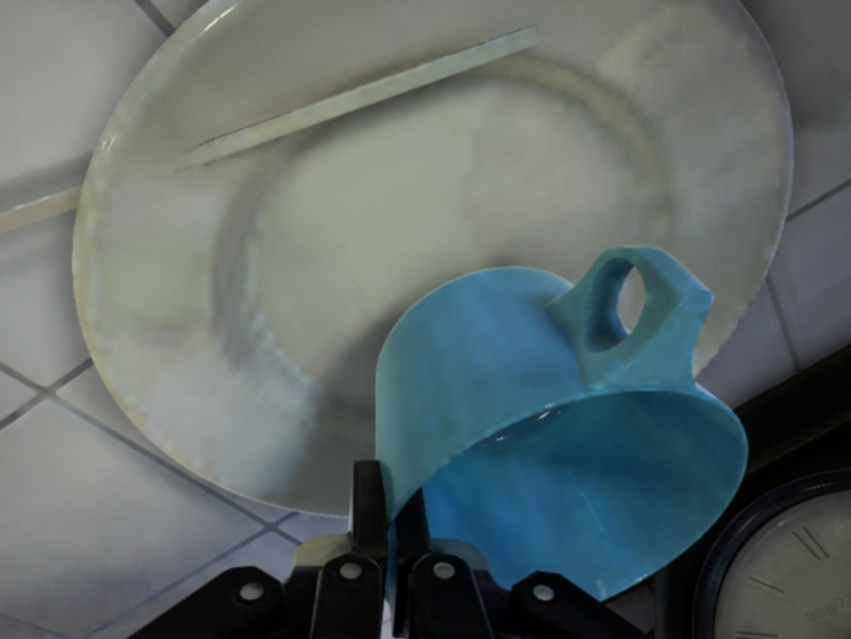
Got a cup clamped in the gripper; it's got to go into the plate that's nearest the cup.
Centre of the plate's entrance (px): (461, 305)
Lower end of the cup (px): (485, 354)
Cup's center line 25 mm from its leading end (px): (512, 412)
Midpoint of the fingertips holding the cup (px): (382, 495)
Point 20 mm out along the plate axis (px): (480, 349)
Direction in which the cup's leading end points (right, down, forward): [-0.25, -0.64, 0.73]
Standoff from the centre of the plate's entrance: 4.5 mm
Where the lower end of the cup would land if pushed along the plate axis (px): (480, 345)
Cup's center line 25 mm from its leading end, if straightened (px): (510, 412)
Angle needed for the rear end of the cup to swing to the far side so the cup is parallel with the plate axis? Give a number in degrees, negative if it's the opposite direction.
-1
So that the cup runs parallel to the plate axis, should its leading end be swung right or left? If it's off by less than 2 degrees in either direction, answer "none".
none
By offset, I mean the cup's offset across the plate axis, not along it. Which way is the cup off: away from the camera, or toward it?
away
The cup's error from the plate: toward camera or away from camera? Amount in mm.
Away from camera, 18.6 mm.
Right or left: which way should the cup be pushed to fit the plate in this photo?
It should be pushed to the left.
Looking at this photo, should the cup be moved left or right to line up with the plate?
It should be moved left.
